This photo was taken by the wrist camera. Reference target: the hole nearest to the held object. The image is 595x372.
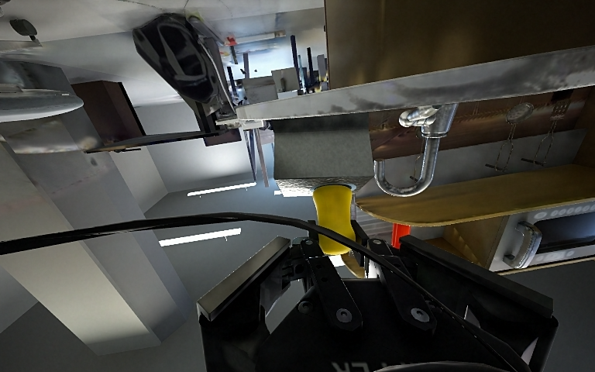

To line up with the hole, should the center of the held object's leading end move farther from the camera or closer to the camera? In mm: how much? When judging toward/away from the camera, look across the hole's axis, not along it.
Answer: Unclear from this view: probably between 5.0 mm farther and 21.0 mm farther. I'd look again from closer, or from another side.
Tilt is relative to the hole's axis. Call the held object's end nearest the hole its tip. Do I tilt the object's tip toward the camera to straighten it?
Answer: Yes.
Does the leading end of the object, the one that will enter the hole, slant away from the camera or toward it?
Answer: away
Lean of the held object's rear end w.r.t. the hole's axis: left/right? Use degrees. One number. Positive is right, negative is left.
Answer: 0
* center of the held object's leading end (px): (331, 191)
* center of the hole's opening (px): (332, 189)
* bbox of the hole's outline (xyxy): [313, 184, 352, 193]
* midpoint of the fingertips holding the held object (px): (330, 228)
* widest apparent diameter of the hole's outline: 38 px
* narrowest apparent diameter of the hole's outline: 9 px
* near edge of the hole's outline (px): (332, 184)
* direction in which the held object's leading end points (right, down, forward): [0.00, -0.94, 0.35]
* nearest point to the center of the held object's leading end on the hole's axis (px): (332, 192)
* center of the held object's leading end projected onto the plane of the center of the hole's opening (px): (331, 187)
